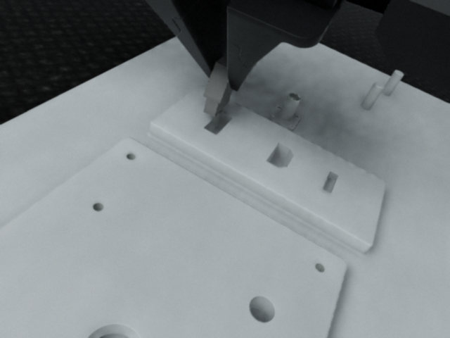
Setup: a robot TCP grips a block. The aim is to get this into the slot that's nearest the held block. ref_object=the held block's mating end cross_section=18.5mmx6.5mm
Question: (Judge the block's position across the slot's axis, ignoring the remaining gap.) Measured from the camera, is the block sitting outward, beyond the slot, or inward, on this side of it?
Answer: Outward
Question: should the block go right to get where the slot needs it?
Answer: yes
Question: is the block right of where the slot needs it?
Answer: no
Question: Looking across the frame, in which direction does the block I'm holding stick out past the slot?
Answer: To the left.
